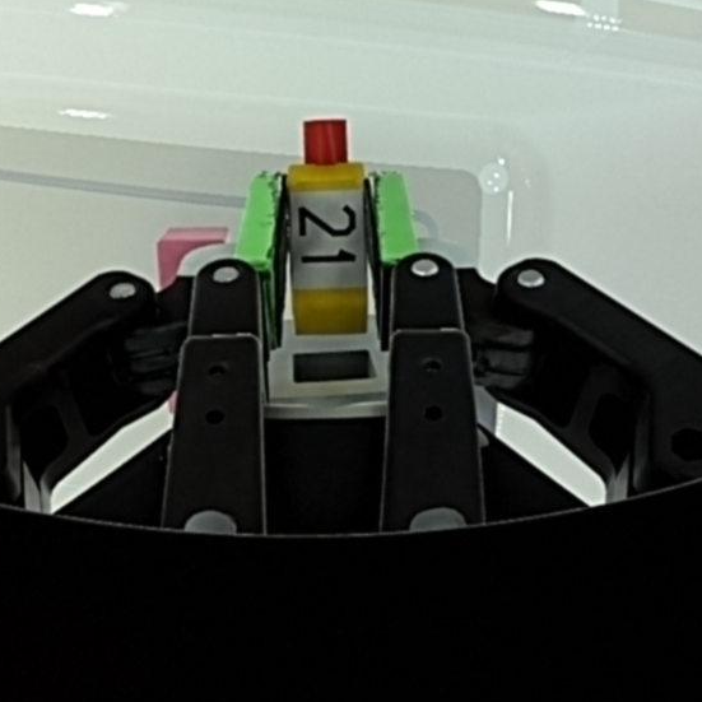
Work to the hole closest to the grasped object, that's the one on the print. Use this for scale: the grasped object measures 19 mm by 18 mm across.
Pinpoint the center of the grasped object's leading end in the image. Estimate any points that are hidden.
[330, 334]
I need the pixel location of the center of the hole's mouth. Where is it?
[333, 365]
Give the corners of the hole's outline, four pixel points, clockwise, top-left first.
[292, 353], [368, 349], [377, 378], [293, 383]
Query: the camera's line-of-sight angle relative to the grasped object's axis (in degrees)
74°
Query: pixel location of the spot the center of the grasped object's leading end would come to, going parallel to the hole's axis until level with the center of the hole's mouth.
[331, 357]
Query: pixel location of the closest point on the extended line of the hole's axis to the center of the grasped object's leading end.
[332, 343]
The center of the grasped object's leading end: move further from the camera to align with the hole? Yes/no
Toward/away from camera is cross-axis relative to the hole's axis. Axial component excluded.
No
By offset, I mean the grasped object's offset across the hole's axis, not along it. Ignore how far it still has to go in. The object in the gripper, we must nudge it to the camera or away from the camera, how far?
To the camera, 6 mm.
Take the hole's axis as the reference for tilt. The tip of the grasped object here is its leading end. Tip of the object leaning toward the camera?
Yes
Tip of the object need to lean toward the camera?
No
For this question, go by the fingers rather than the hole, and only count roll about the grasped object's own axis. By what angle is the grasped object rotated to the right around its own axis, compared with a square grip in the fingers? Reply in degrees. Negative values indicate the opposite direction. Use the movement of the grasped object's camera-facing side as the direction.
-1
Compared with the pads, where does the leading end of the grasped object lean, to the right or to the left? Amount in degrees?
0°
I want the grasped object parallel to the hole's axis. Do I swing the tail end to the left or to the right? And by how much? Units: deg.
0°
